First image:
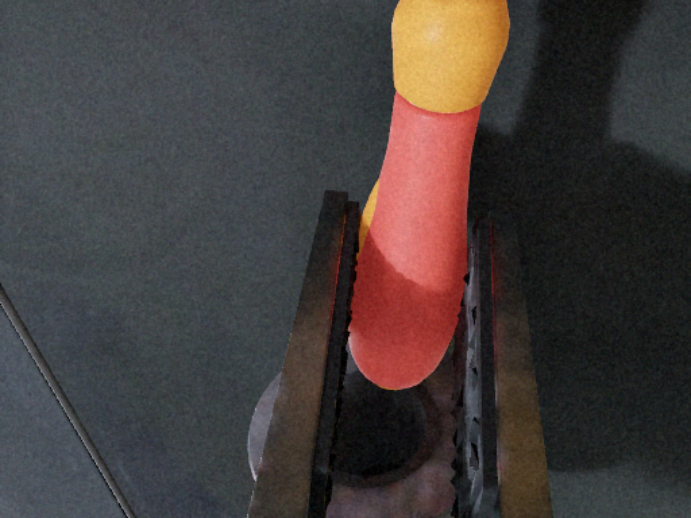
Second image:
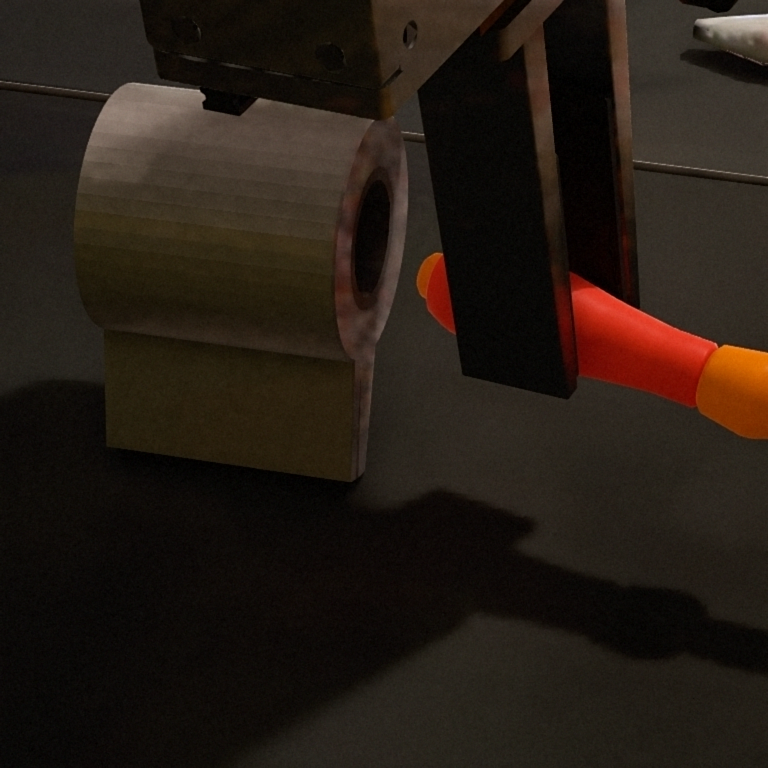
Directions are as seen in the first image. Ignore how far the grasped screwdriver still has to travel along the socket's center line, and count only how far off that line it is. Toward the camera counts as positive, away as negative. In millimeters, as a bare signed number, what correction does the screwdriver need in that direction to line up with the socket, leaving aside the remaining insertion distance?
1.4
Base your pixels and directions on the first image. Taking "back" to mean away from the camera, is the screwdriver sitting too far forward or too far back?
too far back
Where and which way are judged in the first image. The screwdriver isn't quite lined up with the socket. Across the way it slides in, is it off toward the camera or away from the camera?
away
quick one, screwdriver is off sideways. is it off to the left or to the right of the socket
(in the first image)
to the right
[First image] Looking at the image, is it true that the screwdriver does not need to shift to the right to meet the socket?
Yes
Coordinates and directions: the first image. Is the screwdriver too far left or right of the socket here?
right
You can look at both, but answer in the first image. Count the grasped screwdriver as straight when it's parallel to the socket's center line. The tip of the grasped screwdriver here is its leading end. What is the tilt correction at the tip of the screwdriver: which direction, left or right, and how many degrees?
Right, 13°
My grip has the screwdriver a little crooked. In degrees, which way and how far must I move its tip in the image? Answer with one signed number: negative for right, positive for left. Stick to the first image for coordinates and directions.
-13°
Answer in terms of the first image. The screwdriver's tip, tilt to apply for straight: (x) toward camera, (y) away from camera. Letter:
y
